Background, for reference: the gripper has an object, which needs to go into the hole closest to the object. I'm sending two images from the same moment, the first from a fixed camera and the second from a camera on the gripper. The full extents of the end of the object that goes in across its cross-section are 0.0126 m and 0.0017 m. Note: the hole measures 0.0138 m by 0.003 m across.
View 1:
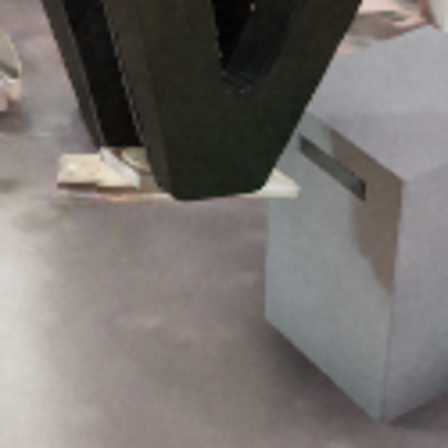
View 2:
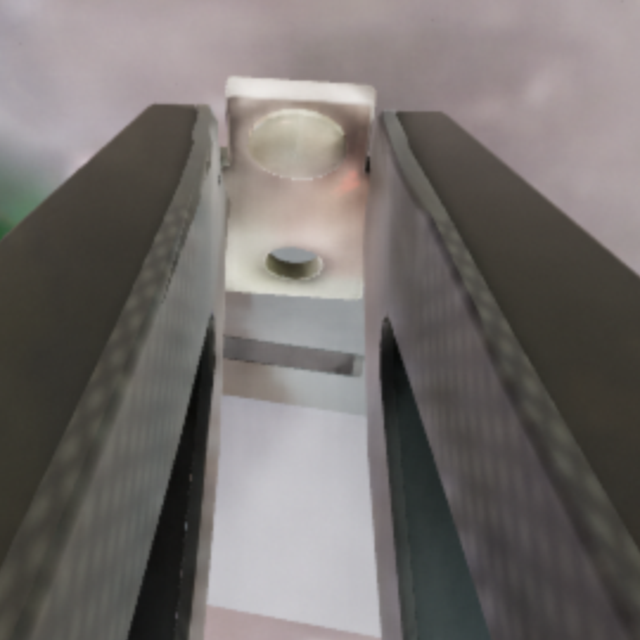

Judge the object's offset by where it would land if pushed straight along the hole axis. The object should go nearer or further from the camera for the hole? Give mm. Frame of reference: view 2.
Further, 2 mm.
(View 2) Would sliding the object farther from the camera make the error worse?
No
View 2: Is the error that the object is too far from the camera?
No
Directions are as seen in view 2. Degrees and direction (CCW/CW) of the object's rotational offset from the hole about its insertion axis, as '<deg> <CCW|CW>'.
6.8 CCW
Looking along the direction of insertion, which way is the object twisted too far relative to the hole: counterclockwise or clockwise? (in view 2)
counterclockwise
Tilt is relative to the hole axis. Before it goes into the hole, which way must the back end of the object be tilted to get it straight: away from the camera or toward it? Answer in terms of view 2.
The back end must be tilted 22.5° away from the camera.
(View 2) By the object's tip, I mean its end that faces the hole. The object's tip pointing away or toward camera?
away
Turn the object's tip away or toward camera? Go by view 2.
toward
